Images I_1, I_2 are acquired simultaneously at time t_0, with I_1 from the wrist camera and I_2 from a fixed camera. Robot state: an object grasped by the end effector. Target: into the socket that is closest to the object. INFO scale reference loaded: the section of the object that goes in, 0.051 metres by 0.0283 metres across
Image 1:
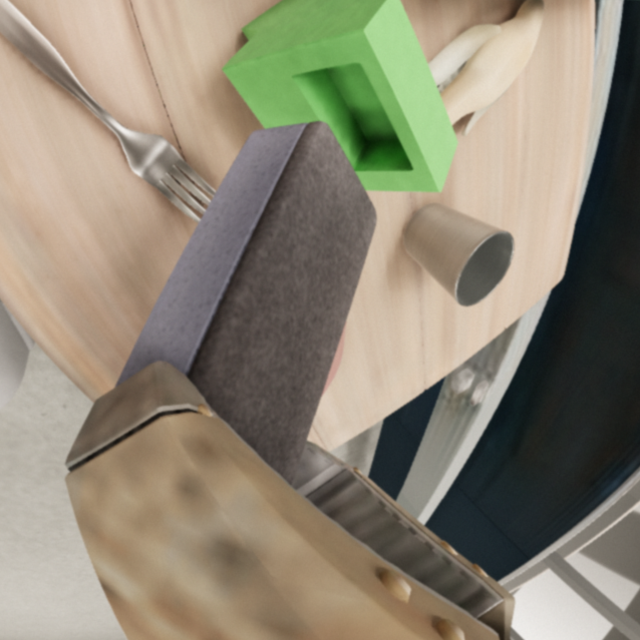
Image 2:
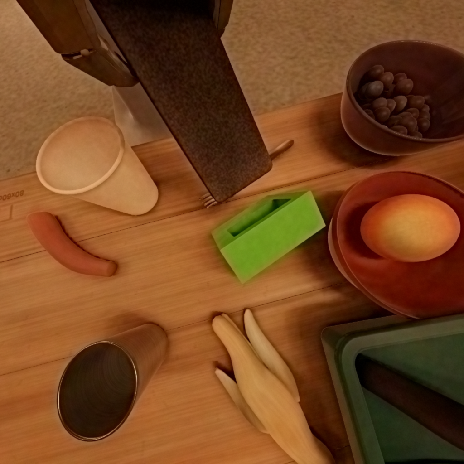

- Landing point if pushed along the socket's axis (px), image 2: (257, 214)
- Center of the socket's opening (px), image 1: (355, 124)
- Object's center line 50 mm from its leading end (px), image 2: (208, 123)
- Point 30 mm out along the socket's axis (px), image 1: (322, 179)
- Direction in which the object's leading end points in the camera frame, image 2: [0.49, 0.78, 0.39]

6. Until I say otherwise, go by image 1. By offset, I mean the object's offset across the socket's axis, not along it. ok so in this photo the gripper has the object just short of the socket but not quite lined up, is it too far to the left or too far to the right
too far to the left

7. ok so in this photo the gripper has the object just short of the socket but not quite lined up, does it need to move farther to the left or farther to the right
farther to the right
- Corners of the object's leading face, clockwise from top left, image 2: (215, 199), (259, 171), (273, 170), (219, 204)
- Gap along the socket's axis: 27 mm

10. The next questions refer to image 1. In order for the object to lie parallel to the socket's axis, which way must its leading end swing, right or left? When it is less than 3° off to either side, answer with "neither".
Right

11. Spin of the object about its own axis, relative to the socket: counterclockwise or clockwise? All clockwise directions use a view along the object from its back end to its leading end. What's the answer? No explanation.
Clockwise
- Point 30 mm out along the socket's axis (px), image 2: (238, 184)
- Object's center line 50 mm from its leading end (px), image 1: (269, 295)
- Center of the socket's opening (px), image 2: (256, 215)
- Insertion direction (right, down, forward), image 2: [0.51, 0.82, 0.26]
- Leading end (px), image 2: (241, 186)
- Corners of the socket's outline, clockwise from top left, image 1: (291, 75), (359, 61), (414, 170), (351, 171)

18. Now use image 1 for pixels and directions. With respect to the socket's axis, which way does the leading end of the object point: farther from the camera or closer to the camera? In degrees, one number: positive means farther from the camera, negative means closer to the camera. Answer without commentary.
+5
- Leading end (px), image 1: (321, 171)
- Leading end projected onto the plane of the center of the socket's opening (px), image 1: (351, 121)

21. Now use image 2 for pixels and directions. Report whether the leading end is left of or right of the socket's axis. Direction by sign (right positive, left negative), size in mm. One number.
+1

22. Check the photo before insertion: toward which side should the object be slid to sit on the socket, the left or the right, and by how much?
The left, 1 mm
